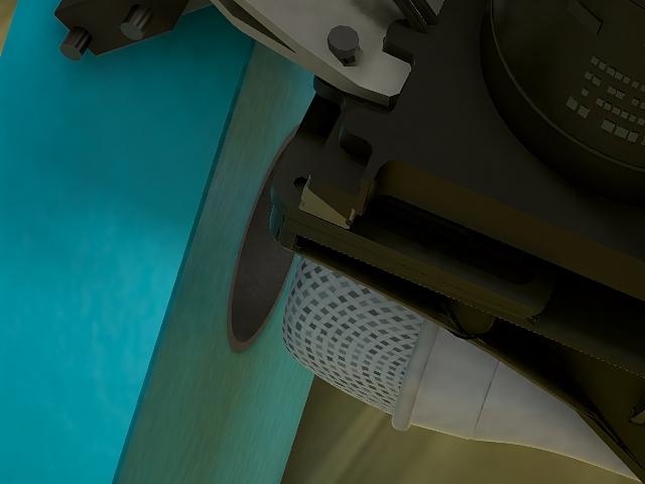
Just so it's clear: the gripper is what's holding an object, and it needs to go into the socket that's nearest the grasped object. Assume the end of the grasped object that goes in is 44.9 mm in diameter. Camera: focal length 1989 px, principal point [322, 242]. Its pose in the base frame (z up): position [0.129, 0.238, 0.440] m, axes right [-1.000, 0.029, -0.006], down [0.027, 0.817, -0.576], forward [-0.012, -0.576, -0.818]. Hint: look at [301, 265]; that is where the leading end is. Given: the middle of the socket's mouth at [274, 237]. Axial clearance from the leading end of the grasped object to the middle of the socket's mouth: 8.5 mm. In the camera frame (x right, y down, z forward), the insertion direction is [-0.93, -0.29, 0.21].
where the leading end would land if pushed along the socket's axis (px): [264, 253]
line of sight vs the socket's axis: 76°
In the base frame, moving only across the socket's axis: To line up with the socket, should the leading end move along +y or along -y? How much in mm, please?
-y, 4.8 mm
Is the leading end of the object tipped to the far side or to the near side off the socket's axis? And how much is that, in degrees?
near side, 5°
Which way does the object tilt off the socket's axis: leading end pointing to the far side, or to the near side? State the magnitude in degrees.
near side, 5°
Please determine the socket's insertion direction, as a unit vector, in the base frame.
[0.92, -0.39, 0.00]
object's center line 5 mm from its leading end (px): [323, 273]
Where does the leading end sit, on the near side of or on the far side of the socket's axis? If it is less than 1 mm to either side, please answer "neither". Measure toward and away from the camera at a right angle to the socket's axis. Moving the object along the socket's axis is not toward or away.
near side
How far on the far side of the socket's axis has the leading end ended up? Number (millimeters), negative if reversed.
-3.6
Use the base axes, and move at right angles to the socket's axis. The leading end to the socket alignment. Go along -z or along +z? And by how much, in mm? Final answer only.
-z, 1.0 mm
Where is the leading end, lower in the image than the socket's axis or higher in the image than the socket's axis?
lower
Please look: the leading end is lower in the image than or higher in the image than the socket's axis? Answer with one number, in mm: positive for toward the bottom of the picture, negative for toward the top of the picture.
+3.9
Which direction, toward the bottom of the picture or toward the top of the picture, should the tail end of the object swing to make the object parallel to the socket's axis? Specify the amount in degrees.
up, 3°
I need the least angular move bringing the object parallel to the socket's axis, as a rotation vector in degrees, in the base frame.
[2, 5, 0]
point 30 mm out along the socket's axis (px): [404, 278]
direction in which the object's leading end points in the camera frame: [-0.93, -0.35, 0.13]
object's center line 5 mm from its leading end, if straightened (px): [323, 272]
